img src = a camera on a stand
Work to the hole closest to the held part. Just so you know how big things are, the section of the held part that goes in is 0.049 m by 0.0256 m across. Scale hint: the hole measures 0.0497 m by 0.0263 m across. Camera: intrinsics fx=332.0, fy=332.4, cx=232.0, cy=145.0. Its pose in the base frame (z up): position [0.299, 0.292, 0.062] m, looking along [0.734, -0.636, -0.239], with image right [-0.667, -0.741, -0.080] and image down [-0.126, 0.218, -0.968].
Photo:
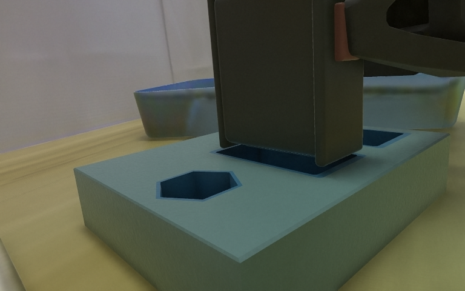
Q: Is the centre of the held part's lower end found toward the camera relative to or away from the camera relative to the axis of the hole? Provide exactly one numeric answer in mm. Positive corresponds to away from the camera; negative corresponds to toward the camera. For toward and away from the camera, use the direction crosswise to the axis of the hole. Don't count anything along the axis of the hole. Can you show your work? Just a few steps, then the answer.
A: Leading end at [285, 151], hole at [281, 153]
Gap along the axis ≈ 1.1 mm
Pushed straight in, it lands at [286, 154]
Its miss has a component of 1.2 px toward the camera
Scale that way ≈ 0.71 px/mm
Offset = 1.2 / 0.71 = 1.7 mm
Answer: -1.7
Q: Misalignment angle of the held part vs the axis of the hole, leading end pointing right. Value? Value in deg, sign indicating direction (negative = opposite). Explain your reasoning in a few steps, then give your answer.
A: Leading end at [285, 151]
50 mm back along its center line: [280, 11]
If it were straight, that would be at [279, 11]
The difference has a component of 0.2 px right
At about 2.94 px/mm, that's 0.2 / 2.94 = 0.1 mm
Its tail end leans asin(0.1 / 50) = 0° that way
Answer: 0
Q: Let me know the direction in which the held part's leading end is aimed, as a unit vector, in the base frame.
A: [-0.01, 0.01, -1.00]
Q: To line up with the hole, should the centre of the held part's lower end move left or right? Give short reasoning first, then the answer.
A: Leading end at [285, 151], hole at [281, 153]
Gap along the axis ≈ 1.1 mm
Pushed straight in, it lands at [286, 154]
Its miss has a component of 4.9 px right
Scale that way ≈ 2.64 px/mm
Offset = 4.9 / 2.64 = 1.9 mm
Answer: Left
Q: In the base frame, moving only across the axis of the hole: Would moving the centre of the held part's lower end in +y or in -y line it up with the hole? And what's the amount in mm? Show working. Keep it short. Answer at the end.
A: Move right ≈ -1.9 mm, along [-0.76, -0.65, 0.00]
Move away from the camera ≈ 1.7 mm, along [0.65, -0.76, 0.00]
y: -1.9 × -0.65 + 1.7 × -0.76 = -0.1 mm
Answer: 0.1 mm -y
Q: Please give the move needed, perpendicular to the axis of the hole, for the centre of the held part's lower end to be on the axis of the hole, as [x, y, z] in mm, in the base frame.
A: [2.6, -0.1, 0.0]
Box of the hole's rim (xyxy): [214, 139, 358, 175]
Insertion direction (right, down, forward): [0.08, 0.97, 0.24]
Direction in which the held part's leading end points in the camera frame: [0.08, 0.97, 0.23]
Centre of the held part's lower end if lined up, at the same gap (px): [280, 150]
